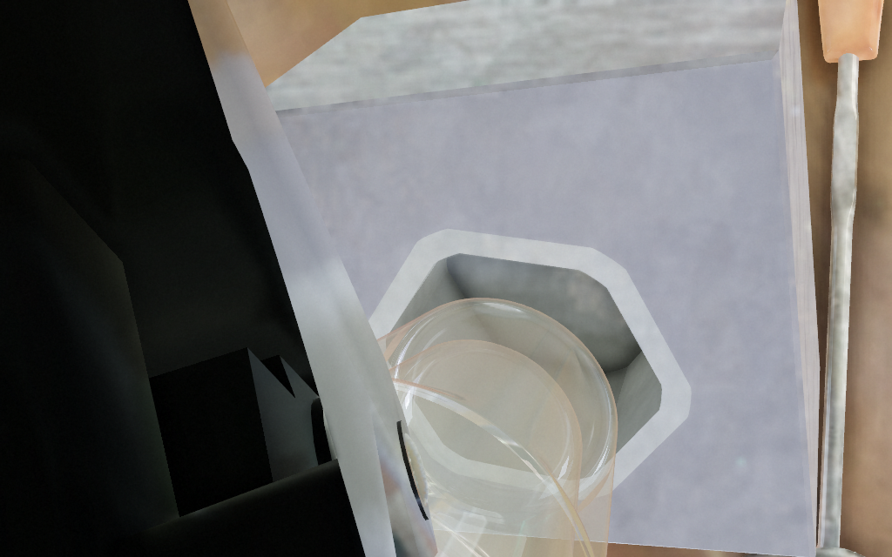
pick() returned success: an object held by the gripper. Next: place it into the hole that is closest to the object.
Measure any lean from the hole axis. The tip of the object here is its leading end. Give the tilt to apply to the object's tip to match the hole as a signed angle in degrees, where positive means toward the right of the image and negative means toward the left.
-4.9°
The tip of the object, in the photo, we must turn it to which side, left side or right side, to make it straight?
left
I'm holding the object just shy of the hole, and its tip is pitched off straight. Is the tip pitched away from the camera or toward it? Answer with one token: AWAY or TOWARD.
AWAY
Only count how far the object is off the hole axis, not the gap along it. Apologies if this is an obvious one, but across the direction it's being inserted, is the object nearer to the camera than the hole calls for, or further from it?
nearer
